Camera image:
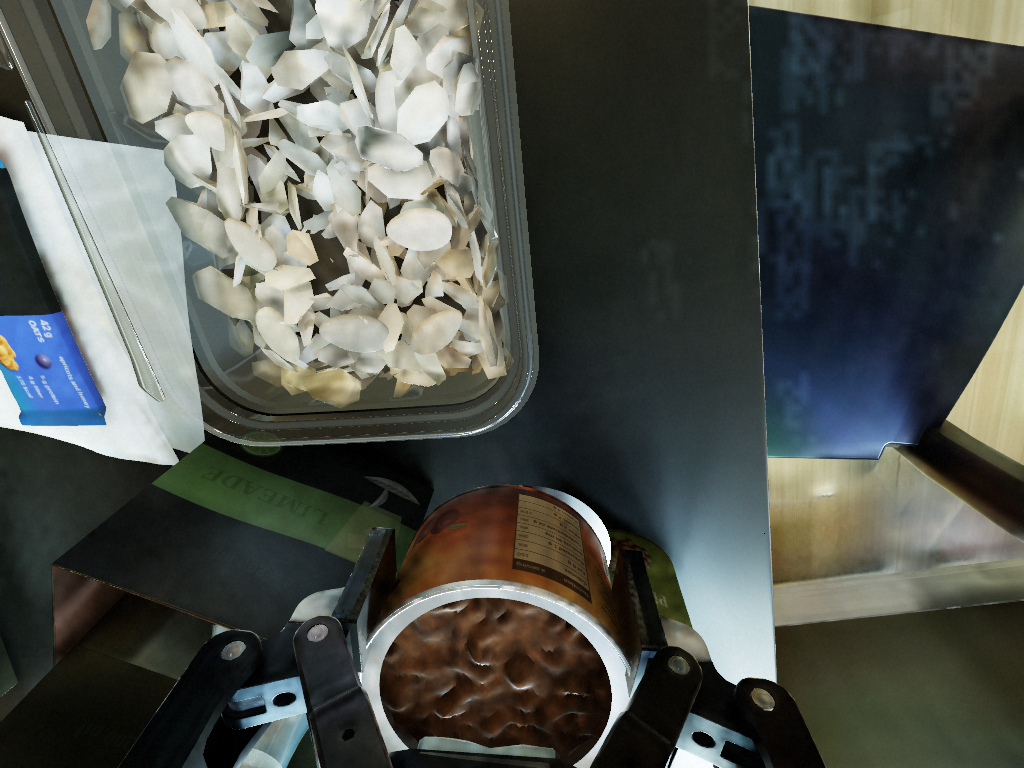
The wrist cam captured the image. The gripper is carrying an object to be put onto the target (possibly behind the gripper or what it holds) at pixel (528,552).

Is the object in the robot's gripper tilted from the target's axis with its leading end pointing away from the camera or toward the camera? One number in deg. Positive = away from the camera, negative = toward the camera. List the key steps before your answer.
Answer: If it were straight, the object would be seen about 47° from end-on
It's seen about 37° from end-on
Its tail end leans 47 - 37 = 10° toward the camera, so its leading end points away from the camera
Final answer: 10
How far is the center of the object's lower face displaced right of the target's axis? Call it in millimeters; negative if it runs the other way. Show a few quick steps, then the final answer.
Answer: Leading end at (506, 576), target at (528, 552)
Gap along the axis ≈ 12.5 mm
Pushed straight on, it lands at (508, 554)
Its miss has a component of 20.1 px left
Scale that way ≈ 2.26 px/mm
Offset = 20.1 / 2.26 = 8.9 mm
Final answer: -8.9
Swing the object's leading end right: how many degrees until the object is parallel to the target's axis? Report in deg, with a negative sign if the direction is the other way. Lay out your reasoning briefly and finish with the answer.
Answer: Leading end at (506, 576)
50 mm back along its center line: (496, 677)
If it were straight, that would be at (495, 697)
The difference has a component of 0.1 px right
At about 3.1 px/mm, that's 0.1 / 3.1 = 0.0 mm
Its tail end leans asin(0.0 / 50) = 0° that way
Final answer: 0
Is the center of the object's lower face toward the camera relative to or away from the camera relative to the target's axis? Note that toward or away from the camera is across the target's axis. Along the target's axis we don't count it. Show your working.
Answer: Leading end at (506, 576), target at (528, 552)
Gap along the axis ≈ 12.5 mm
Pushed straight on, it lands at (508, 554)
Its miss has a component of 3.9 px away from the camera
Scale that way ≈ 1.71 px/mm
Offset = 3.9 / 1.71 = 2.3 mm
Final answer: away
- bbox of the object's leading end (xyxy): [407, 484, 608, 659]
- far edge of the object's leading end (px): (501, 658)
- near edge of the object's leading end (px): (512, 484)
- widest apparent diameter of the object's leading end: 202 px
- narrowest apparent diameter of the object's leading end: 173 px
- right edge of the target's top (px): (611, 559)
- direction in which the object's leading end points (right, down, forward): [0.05, -0.25, 0.97]
